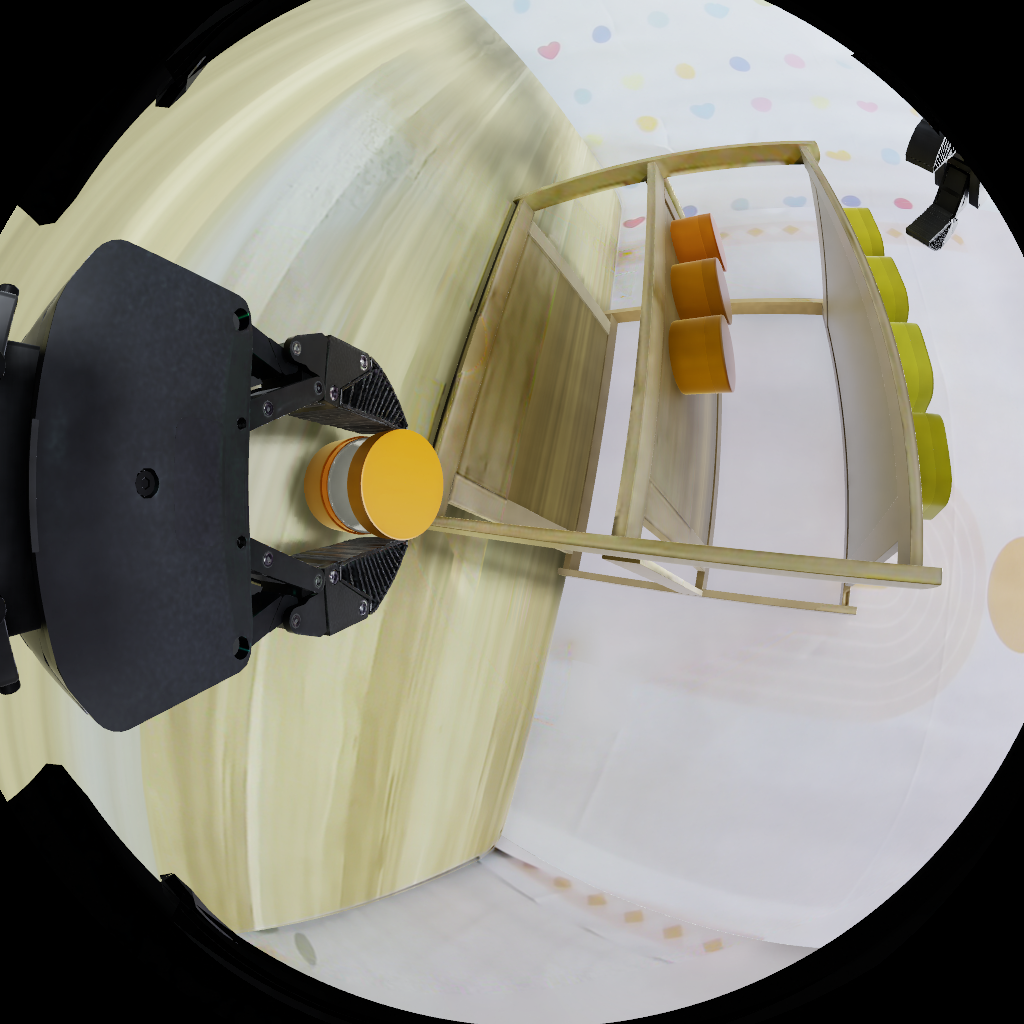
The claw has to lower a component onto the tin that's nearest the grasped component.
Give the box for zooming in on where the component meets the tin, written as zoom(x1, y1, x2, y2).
zoom(280, 400, 480, 600)
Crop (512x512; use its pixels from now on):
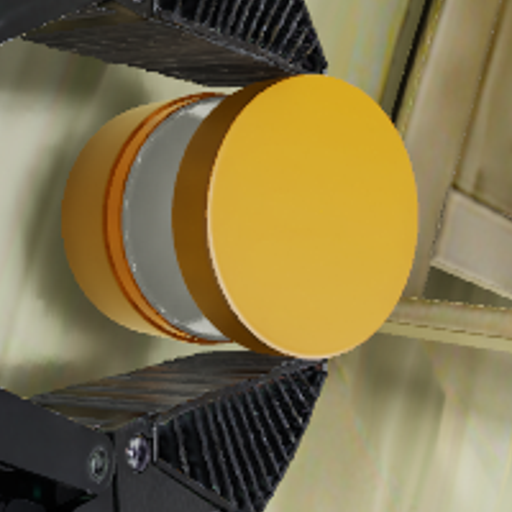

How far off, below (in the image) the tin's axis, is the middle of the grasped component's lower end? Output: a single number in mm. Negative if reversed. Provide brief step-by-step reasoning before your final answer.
Leading end at (284, 217), tin at (230, 218)
Gap along the axis ≈ 16.5 mm
Pushed straight on, it lands at (239, 217)
Its miss has a component of 1.2 px up in the image
Scale that way ≈ 4.99 px/mm
Offset = 1.2 / 4.99 = 0.2 mm
Final answer: -0.2

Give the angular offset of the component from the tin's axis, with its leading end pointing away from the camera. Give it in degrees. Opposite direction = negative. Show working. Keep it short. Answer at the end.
If it were straight, the component would be seen about 34° from end-on
It's seen about 40° from end-on
Its rear end leans 40 - 34 = 6° away from the camera, so its leading end points towards the camera
Final answer: -6

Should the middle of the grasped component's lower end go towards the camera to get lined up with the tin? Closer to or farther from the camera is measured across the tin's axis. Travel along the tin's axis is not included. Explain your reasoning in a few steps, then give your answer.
Leading end at (284, 217), tin at (230, 218)
Gap along the axis ≈ 16.5 mm
Pushed straight on, it lands at (239, 217)
Its miss has a component of 8.8 px away from the camera
Scale that way ≈ 4.19 px/mm
Offset = 8.8 / 4.19 = 2.1 mm
Final answer: Yes

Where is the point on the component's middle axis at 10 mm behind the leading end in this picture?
(319, 216)

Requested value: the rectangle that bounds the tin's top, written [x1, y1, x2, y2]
[119, 94, 329, 343]

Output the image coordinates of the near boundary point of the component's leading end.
(170, 217)

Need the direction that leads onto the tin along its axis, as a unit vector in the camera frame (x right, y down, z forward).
[-0.78, -0.05, 0.63]

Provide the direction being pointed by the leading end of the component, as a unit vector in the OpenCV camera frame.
[-0.84, -0.03, 0.55]

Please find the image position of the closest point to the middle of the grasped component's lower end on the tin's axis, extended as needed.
(275, 218)

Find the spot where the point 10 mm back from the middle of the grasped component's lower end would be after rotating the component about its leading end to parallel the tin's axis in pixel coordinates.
(315, 217)
